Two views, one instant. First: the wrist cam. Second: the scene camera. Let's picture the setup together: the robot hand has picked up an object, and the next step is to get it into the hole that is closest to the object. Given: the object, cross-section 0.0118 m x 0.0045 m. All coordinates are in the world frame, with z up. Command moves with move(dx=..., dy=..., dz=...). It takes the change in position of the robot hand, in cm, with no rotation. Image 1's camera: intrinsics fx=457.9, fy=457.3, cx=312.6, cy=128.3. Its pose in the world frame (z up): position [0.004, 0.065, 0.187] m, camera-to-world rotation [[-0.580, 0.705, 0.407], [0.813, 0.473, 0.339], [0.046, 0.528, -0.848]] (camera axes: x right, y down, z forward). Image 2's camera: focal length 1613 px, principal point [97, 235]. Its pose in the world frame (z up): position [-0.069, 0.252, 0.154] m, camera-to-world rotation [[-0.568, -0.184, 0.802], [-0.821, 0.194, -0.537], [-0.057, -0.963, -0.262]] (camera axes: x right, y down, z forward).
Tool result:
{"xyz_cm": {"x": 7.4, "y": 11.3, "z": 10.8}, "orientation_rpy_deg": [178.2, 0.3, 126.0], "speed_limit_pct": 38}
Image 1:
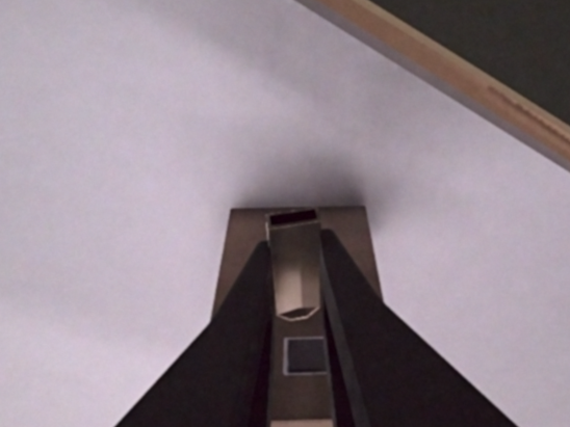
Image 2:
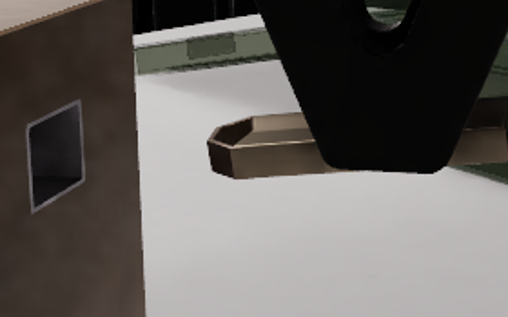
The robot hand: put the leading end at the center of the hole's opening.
move(dx=1.3, dy=1.6, dz=0.0)
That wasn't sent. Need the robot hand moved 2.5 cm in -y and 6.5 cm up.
move(dx=0.0, dy=-2.5, dz=6.5)
